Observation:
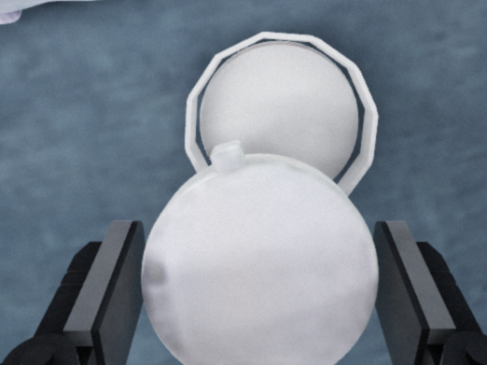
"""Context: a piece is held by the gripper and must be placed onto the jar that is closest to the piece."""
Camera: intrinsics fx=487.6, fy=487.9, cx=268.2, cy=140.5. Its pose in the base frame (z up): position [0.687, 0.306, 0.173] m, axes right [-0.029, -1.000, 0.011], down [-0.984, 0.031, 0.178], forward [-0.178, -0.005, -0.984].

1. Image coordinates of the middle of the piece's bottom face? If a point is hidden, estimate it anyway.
[260, 258]
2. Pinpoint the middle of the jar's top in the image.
[280, 131]
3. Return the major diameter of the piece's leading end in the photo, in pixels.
214 px
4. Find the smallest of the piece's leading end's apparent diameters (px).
204 px
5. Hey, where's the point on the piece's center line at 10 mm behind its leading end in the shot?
[260, 275]
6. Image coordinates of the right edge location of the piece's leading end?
[366, 252]
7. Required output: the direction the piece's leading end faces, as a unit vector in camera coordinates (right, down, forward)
[-0.03, -0.13, 0.99]
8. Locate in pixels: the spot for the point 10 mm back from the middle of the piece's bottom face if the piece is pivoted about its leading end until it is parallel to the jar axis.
[259, 277]
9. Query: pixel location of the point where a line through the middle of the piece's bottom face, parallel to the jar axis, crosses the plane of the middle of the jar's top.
[260, 239]
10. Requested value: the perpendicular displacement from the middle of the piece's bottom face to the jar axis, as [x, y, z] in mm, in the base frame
[29.6, -6.3, 0.0]
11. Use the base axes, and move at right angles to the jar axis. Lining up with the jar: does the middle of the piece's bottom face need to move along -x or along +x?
+x
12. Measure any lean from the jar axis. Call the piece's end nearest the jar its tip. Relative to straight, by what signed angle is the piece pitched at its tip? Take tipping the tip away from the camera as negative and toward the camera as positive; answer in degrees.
-2°
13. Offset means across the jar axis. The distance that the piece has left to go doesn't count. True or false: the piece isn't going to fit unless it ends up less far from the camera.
True
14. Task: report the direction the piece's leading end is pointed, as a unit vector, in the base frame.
[-0.04, 0.02, -1.00]
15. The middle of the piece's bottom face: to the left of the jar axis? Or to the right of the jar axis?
left
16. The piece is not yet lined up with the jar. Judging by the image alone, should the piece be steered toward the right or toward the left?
Toward the right
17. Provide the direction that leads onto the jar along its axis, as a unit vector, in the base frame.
[0.00, 0.00, -1.00]
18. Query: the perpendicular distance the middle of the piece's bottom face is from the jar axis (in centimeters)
3.03 cm
